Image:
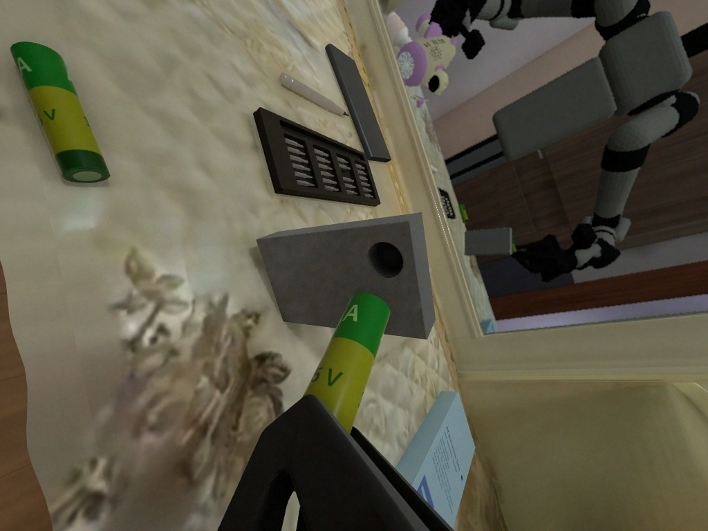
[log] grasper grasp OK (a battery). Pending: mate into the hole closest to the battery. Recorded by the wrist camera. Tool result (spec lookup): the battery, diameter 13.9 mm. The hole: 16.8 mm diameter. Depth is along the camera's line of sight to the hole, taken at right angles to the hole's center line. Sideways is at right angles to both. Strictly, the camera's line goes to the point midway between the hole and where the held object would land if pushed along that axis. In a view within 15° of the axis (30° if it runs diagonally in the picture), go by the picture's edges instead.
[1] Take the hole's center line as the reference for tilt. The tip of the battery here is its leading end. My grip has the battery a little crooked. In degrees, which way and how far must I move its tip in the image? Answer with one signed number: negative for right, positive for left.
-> -16.3°

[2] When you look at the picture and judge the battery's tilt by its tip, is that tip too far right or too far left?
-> The tip is too far left.

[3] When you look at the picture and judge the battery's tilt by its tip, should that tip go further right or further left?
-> The tip should go further right.

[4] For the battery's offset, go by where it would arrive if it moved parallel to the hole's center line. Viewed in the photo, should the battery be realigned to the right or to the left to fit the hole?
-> Left

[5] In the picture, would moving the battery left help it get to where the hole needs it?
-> Yes

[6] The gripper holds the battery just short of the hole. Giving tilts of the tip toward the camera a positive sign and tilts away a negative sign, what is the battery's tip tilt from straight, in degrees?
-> +12.0°

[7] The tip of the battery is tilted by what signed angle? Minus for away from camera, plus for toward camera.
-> +12.0°

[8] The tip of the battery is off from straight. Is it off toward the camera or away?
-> toward
